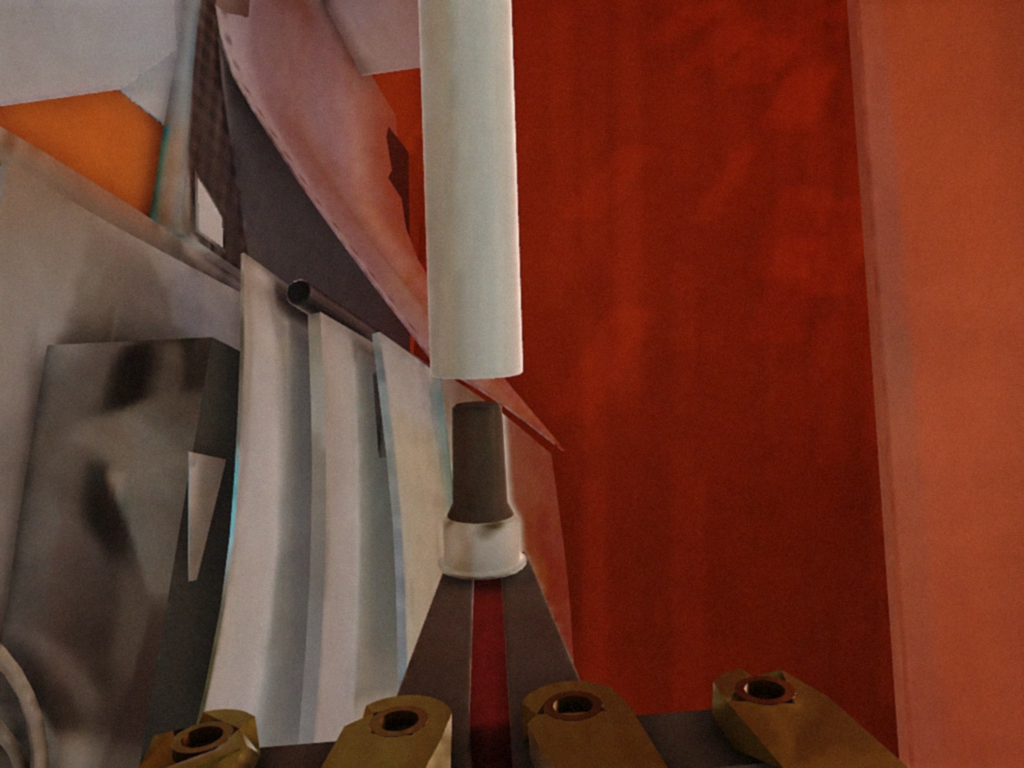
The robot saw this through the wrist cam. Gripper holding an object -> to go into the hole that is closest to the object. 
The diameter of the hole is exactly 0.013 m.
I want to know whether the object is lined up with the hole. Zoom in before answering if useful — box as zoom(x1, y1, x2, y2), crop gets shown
zoom(310, 310, 610, 610)
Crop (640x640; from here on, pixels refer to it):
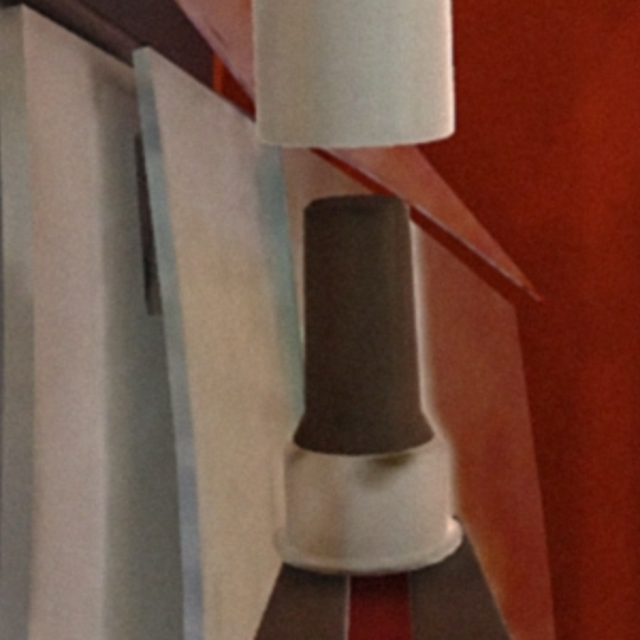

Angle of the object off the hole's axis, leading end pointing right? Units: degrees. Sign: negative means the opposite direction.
0

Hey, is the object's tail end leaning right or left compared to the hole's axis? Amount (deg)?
0 degrees

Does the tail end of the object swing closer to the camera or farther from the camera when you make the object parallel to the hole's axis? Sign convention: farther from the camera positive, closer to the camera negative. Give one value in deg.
0

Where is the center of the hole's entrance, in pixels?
x=355, y=135

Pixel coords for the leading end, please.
x=355, y=200

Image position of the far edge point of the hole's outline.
x=355, y=126

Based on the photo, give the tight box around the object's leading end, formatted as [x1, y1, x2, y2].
[302, 193, 409, 208]

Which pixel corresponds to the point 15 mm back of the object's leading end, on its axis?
x=362, y=390

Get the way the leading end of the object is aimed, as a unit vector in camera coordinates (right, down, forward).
[-0.03, -0.99, -0.12]

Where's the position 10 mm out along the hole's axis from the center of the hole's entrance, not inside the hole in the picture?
x=361, y=264

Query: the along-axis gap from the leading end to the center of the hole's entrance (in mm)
5.3

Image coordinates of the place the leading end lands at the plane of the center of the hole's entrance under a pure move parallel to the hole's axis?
x=353, y=133

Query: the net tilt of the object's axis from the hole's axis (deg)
0
